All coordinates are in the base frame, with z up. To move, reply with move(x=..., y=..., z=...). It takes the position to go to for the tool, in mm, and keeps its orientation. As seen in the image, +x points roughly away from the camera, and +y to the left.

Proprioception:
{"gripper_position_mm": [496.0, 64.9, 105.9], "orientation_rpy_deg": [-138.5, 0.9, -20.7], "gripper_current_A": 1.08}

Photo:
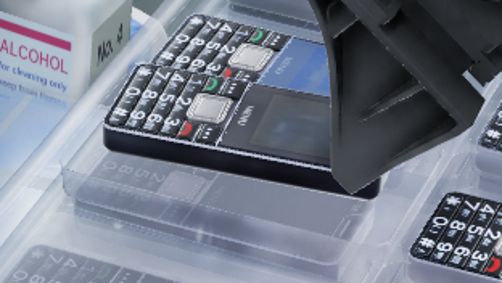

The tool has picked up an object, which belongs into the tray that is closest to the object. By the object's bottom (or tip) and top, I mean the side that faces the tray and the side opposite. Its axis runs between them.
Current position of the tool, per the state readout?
[496.0, 64.9, 105.9]

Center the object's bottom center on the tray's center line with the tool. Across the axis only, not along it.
move(x=495.7, y=65.5, z=105.9)
